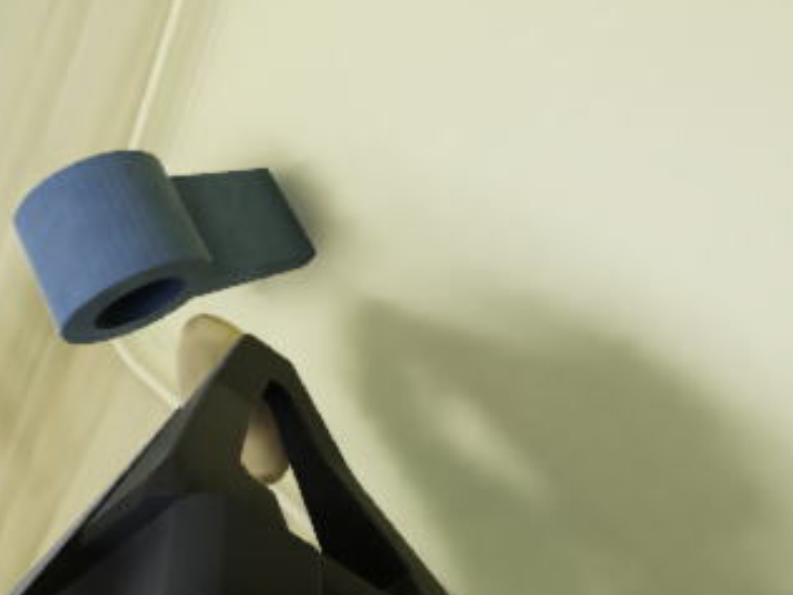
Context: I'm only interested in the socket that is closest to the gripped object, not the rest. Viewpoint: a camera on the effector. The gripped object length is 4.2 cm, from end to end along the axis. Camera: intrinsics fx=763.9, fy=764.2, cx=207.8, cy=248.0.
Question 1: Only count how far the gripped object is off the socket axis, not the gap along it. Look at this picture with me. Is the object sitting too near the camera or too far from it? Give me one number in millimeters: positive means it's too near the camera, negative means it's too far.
+3 mm

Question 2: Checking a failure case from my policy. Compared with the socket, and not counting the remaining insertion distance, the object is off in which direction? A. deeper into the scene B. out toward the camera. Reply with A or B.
B

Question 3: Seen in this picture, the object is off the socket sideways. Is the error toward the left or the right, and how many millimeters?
Toward the right, 10 mm

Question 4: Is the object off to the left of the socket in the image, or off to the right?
It's off to the right.
